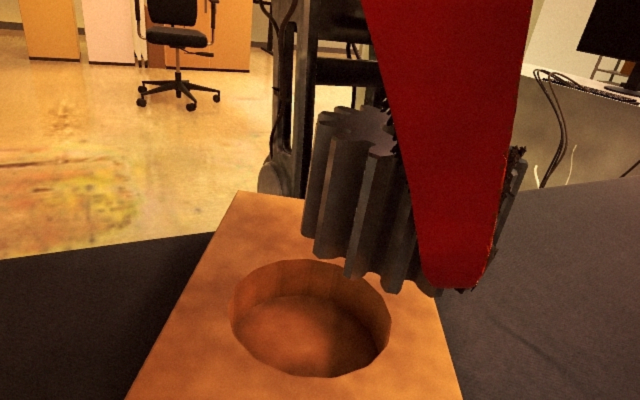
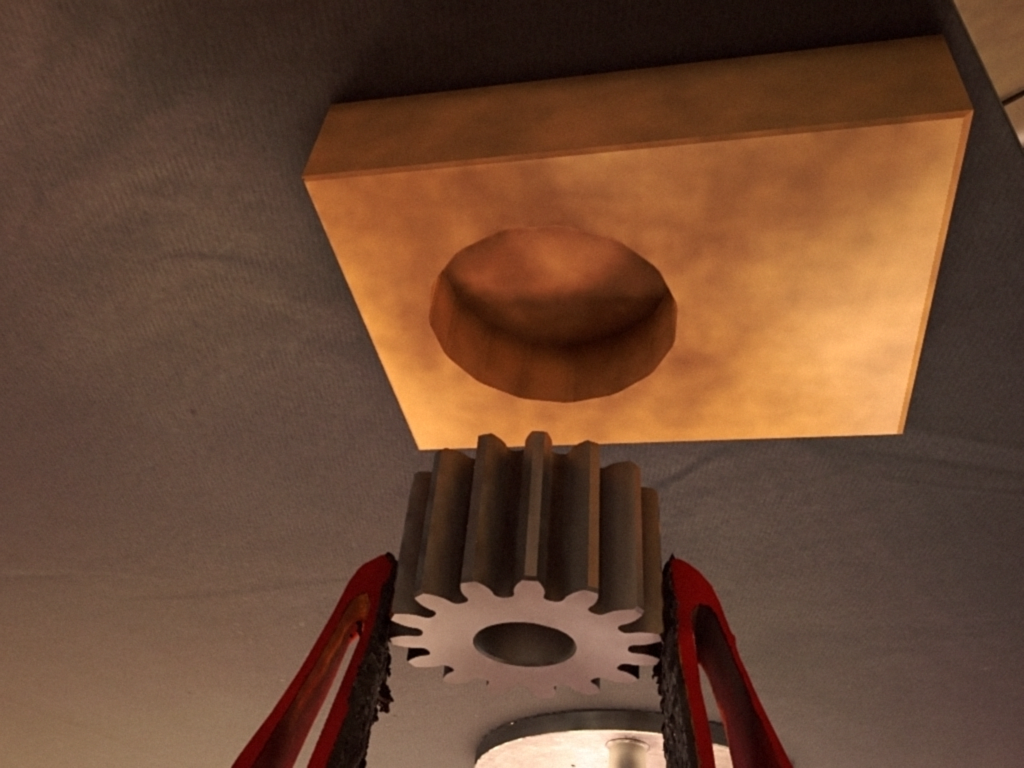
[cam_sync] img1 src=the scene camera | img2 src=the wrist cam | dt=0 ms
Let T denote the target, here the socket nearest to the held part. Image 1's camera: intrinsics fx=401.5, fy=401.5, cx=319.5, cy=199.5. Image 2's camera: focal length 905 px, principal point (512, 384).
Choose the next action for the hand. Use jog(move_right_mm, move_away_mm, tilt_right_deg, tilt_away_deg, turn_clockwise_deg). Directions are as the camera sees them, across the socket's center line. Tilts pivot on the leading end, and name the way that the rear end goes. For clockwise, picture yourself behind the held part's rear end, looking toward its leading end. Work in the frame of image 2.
jog(0.0, -15.9, -2, 0, 0)
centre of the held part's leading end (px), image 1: (390, 237)
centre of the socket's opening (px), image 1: (311, 308)
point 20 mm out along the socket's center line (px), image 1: (321, 247)
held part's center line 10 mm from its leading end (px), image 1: (400, 199)
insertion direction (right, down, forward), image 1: [-0.13, 0.88, 0.46]
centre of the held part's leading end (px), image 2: (533, 504)
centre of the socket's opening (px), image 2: (551, 323)
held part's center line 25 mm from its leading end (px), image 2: (524, 643)
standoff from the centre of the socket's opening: 27.9 mm
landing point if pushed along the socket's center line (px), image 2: (545, 381)
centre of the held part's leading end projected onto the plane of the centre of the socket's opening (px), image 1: (368, 325)
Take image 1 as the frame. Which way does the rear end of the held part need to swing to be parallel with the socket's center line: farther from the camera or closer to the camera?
closer
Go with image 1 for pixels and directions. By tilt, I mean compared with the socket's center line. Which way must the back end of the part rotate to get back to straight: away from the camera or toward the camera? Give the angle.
Toward the camera, 1.5°
